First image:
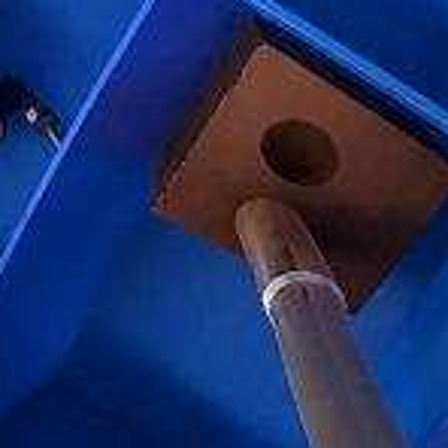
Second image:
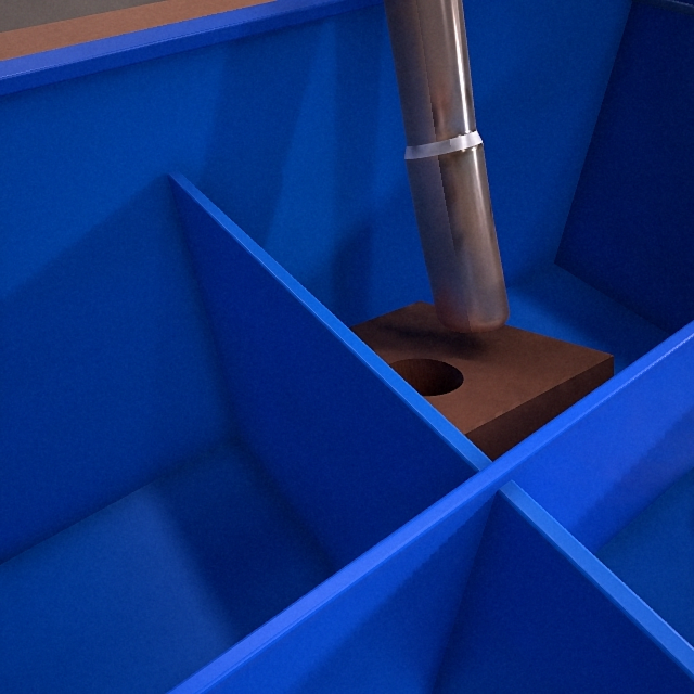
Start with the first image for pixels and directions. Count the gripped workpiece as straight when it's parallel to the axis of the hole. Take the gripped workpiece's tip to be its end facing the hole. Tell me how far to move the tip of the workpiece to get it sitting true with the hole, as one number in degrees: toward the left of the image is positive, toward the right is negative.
-4°
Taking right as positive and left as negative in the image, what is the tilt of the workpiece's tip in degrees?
-4°
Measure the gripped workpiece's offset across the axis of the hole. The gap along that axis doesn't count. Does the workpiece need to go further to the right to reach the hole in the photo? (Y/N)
Y
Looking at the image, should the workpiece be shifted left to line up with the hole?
No
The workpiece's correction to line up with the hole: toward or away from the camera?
Toward
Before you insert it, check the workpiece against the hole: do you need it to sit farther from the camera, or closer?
Closer
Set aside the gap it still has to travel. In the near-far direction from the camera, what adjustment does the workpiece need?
Move it nearer the camera.
